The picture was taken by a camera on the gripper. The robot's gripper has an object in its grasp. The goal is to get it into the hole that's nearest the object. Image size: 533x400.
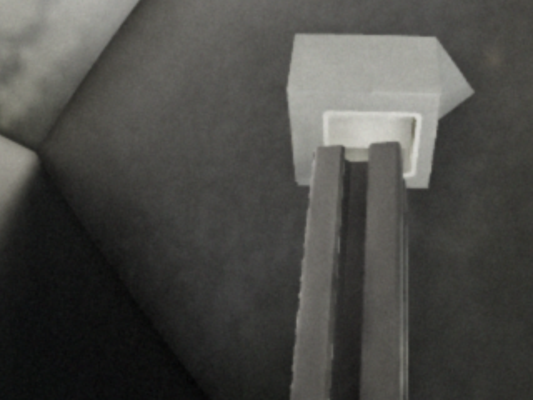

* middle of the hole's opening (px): (371, 145)
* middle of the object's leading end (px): (362, 172)
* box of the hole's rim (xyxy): [327, 114, 416, 174]
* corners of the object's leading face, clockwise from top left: (313, 146), (400, 141), (407, 196), (328, 200)
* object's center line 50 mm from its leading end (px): (355, 321)
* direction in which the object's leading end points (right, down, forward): [0.03, -0.82, 0.57]
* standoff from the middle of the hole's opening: 27 mm
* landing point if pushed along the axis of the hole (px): (363, 108)
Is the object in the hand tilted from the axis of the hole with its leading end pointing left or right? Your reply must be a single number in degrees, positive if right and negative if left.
0.9
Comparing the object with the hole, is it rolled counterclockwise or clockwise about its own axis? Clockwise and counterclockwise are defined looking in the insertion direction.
counterclockwise
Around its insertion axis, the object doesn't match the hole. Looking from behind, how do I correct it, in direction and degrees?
Clockwise by 8.2°
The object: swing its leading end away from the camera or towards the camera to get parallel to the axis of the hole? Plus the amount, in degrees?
towards, 0.3°
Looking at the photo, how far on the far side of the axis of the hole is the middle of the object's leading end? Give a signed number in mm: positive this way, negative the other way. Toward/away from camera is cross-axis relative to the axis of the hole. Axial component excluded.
-18
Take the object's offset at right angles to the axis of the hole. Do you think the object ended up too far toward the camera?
Yes
